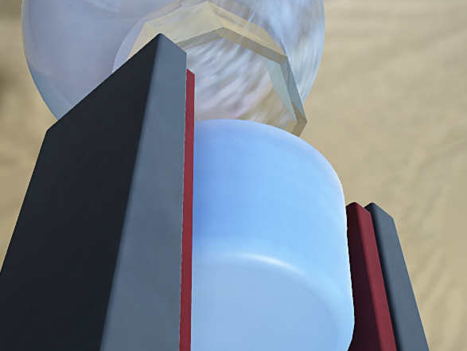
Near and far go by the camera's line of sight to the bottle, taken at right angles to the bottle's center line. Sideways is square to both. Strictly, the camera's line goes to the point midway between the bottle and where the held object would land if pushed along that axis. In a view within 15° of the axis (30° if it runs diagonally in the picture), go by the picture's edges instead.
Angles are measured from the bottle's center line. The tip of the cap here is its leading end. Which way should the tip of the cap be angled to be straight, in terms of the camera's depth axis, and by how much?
Away from the camera, 18°
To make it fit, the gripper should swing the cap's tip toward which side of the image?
Left
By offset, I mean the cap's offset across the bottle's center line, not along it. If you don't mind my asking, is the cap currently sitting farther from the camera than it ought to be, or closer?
farther
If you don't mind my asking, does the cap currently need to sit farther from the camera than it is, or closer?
closer
